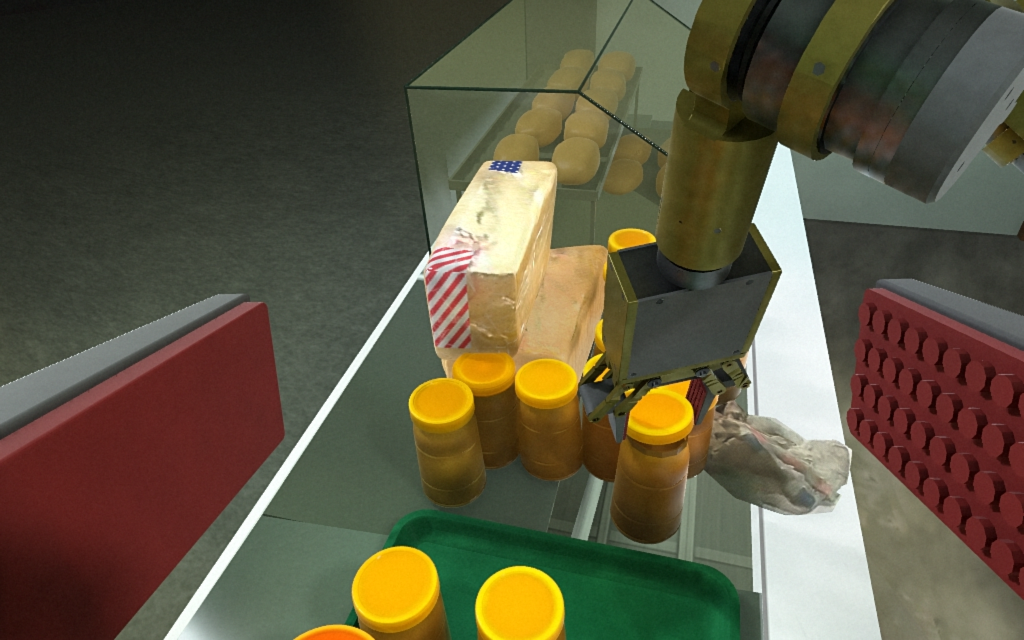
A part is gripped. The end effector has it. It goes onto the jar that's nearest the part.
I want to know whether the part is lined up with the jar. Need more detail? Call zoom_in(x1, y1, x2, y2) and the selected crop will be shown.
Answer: zoom_in(590, 350, 710, 470)
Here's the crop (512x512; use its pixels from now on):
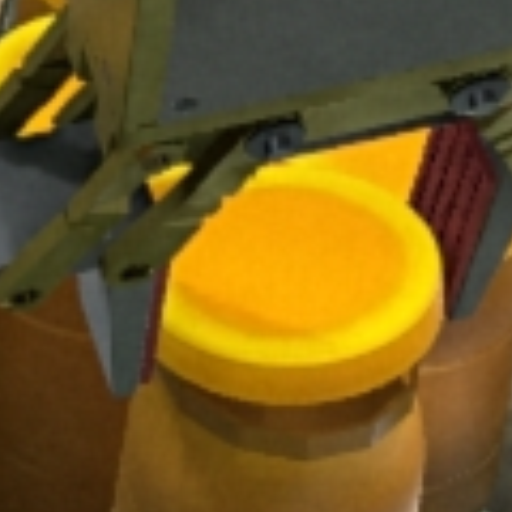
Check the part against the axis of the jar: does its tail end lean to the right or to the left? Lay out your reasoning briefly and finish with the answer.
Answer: Lower end at (285, 300)
10 mm back along its center line: (284, 260)
If it were straight, that would be at (290, 263)
The difference has a component of 6.8 px to the left
At about 5.35 px/mm, that's 6.8 / 5.35 = 1.3 mm
Its tail end leans asin(1.3 / 10) = 7° that way, so its lower end points to the right
So: Left
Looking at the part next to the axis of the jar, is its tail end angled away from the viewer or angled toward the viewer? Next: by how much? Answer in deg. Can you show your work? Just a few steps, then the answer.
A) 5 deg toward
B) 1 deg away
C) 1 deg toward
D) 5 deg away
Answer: If it were straight, the part would be seen about 45° from end-on
It's seen about 50° from end-on
Its tail end leans 50 - 45 = 5° away from the viewer, so its lower end points toward the viewer
So: D
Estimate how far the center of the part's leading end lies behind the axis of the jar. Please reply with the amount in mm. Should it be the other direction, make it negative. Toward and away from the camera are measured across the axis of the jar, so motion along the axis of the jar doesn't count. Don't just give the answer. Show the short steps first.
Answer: Lower end at (285, 300), jar at (288, 337)
Gap along the axis ≈ 15.9 mm
Pushed straight on, it lands at (278, 357)
Its miss has a component of 21.3 px toward the viewer
Scale that way ≈ 3.64 px/mm
Offset = 21.3 / 3.64 = 5.9 mm
So: -5.9
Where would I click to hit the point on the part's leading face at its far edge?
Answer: (299, 205)
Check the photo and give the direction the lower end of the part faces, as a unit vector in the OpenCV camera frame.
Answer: [0.15, 0.85, 0.51]
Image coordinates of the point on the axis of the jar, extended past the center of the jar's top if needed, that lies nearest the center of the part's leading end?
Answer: (296, 280)
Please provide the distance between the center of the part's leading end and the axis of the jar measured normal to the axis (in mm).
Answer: 6.0 mm
